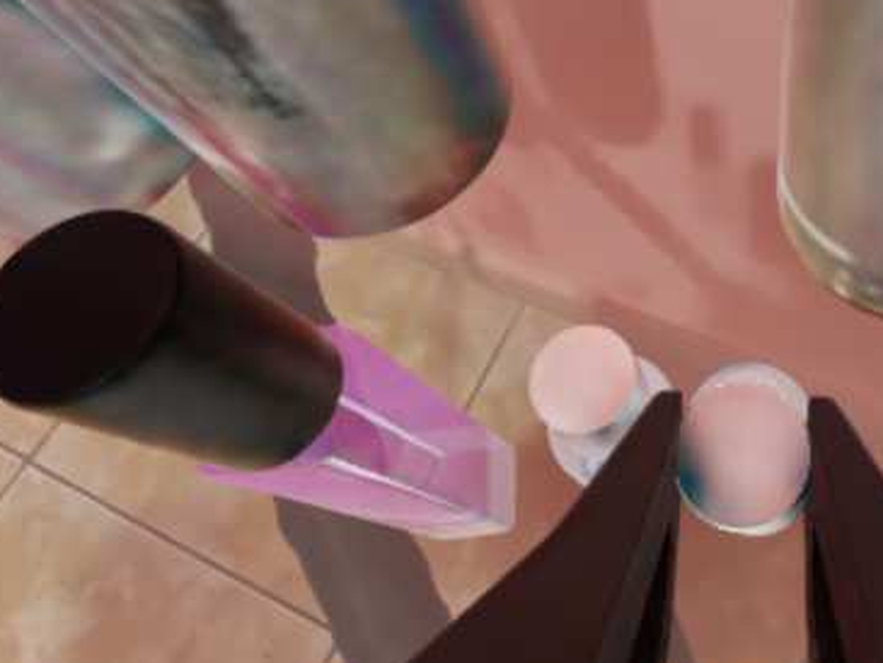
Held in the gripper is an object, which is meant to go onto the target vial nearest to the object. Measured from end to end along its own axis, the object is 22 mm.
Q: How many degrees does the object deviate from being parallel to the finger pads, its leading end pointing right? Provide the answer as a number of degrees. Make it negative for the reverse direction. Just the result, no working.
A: +5
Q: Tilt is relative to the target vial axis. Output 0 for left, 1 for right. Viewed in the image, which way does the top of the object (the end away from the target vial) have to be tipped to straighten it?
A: 1
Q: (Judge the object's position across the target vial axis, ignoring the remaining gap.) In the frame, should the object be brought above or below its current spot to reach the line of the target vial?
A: Above
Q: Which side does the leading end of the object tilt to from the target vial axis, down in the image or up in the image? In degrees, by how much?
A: up, 3°
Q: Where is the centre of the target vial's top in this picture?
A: (749, 408)
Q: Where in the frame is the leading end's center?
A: (755, 470)
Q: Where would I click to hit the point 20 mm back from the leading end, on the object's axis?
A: (742, 454)
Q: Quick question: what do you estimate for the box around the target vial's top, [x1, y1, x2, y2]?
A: [710, 368, 788, 449]
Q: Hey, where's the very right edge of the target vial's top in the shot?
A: (788, 407)
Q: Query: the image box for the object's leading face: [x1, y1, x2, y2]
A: [697, 408, 814, 535]
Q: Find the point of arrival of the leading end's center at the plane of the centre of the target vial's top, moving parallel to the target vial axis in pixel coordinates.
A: (755, 480)
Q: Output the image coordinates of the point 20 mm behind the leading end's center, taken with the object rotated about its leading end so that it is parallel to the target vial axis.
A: (754, 445)
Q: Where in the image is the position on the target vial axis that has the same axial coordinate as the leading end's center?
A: (748, 392)
